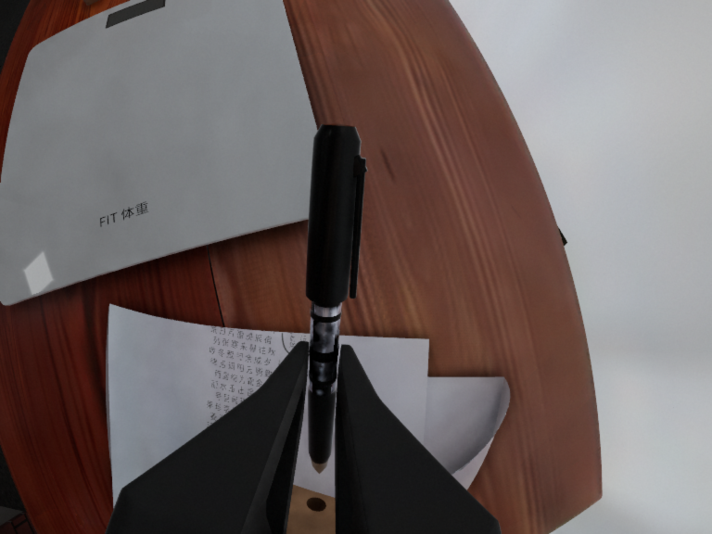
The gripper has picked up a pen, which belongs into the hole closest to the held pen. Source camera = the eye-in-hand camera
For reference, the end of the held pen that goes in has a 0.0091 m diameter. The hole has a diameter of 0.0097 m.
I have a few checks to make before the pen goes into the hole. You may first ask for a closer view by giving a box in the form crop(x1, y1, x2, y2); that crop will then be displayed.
crop(260, 404, 390, 534)
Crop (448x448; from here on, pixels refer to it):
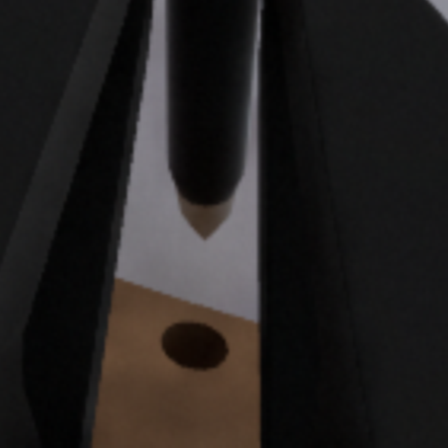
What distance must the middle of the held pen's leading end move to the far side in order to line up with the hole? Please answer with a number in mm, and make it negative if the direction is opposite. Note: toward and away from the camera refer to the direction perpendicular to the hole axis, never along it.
0.7
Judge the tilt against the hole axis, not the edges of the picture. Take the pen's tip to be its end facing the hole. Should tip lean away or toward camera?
toward
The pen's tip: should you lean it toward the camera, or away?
toward
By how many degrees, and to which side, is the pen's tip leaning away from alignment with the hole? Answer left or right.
7 degrees, right
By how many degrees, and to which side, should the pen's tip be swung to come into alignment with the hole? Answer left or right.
7 degrees, left
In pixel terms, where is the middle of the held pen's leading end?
(204, 241)
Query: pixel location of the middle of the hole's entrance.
(194, 345)
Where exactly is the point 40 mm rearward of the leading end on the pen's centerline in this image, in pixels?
(209, 55)
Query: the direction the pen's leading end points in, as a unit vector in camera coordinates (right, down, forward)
[-0.09, 0.91, 0.41]
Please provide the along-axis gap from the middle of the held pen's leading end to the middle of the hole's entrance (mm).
22.1 mm
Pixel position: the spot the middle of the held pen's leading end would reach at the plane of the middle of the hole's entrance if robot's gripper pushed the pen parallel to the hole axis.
(176, 344)
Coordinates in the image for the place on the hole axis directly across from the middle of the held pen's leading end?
(223, 242)
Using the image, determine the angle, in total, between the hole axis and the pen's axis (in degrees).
18 degrees
